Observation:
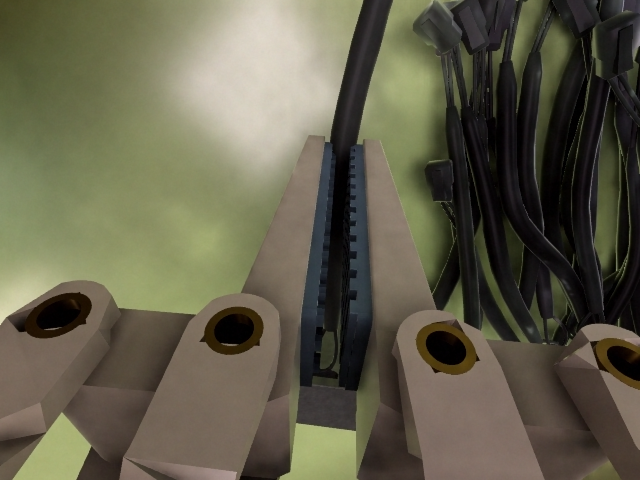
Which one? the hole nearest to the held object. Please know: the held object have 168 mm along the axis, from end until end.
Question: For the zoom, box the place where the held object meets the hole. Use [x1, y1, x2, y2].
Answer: [260, 290, 360, 390]
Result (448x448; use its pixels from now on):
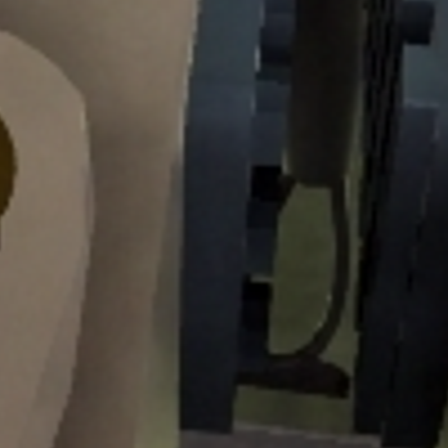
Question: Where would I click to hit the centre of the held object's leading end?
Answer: (275, 367)
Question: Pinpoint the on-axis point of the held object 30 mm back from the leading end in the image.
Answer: (315, 107)
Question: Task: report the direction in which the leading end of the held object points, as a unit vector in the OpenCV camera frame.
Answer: [-0.10, 0.84, 0.53]
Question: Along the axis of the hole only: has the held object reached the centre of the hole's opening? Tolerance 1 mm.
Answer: yes
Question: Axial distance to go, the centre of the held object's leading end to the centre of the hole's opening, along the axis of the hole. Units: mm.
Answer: 0.5 mm
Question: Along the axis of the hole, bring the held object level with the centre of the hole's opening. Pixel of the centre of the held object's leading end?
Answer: (274, 371)
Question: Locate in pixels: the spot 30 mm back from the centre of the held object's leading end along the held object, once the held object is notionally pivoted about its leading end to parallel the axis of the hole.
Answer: (320, 92)
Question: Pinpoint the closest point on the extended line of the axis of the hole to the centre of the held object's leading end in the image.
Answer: (285, 368)
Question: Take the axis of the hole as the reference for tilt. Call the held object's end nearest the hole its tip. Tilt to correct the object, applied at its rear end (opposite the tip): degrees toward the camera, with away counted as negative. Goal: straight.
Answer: -3°
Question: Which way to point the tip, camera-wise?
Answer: Toward the camera.
